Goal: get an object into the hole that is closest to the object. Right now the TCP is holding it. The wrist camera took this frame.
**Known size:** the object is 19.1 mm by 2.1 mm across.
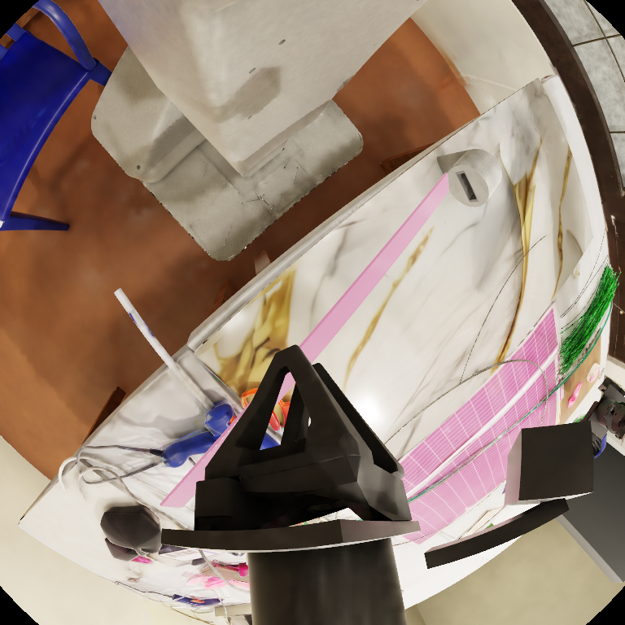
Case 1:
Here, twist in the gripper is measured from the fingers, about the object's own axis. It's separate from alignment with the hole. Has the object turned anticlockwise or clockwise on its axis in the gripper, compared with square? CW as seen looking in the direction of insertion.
clockwise
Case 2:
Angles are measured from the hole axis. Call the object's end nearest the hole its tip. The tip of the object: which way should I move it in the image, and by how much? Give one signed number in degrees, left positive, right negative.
-3°
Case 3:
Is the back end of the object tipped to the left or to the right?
right
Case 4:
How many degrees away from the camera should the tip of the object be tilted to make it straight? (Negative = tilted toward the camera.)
-2°
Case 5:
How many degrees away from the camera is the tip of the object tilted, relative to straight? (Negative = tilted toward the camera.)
2°
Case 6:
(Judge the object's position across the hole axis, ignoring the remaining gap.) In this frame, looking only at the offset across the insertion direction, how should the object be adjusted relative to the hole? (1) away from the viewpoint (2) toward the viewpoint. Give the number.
2
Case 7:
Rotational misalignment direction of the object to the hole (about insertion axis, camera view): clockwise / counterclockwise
clockwise
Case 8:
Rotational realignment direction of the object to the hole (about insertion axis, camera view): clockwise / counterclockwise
counterclockwise
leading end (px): (447, 181)
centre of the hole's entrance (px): (467, 186)
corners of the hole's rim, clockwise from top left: (456, 174), (464, 173), (476, 199), (469, 200)
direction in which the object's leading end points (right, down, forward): [0.64, -0.73, 0.23]
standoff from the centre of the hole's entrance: 5.2 mm
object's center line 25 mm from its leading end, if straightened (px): (434, 196)
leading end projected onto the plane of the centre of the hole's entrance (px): (450, 179)
